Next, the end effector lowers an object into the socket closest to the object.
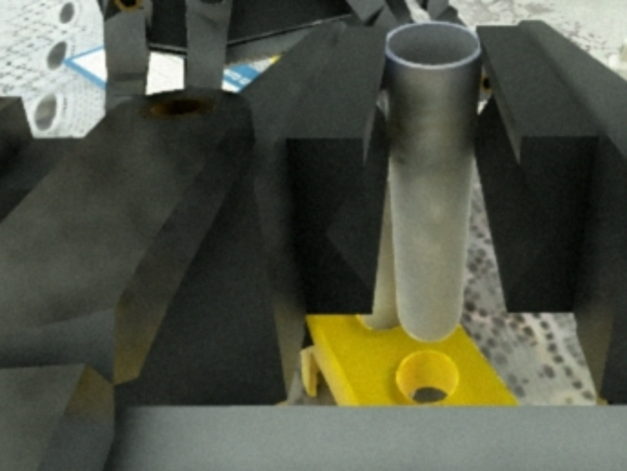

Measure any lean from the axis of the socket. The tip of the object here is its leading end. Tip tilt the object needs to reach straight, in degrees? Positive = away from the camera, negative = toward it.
-2°
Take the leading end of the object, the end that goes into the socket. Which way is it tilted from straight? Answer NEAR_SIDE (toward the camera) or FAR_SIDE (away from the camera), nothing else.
FAR_SIDE
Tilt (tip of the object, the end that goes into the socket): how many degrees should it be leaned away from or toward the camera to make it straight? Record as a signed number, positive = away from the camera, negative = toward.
-2°
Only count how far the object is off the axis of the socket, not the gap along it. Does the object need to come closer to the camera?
Yes.
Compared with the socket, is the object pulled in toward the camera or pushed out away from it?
Pushed out
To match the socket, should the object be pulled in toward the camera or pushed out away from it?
Pulled in
